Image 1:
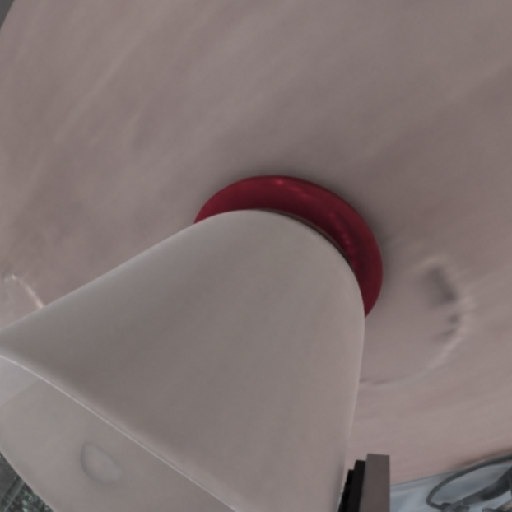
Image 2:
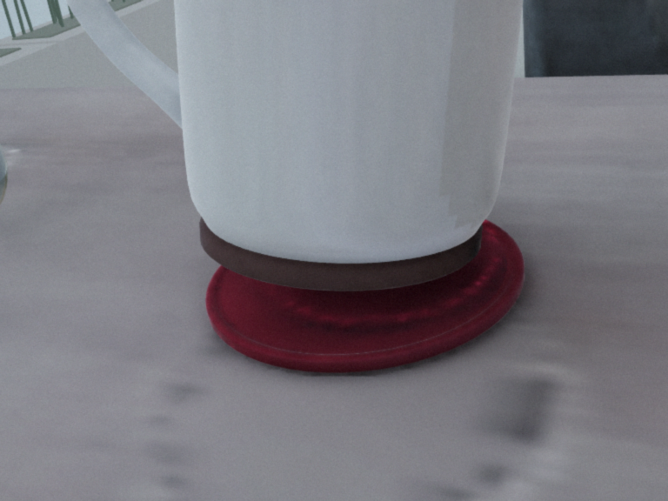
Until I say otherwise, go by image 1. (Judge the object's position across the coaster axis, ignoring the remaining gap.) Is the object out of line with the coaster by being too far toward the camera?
No
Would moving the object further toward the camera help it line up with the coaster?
Yes
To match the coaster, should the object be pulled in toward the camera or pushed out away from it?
Pulled in
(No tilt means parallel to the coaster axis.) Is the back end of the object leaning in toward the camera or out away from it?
toward
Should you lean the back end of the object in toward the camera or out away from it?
away
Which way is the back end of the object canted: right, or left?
It's canted left.
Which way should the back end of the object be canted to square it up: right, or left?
It should be canted right.
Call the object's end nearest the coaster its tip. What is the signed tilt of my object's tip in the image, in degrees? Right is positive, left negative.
5°
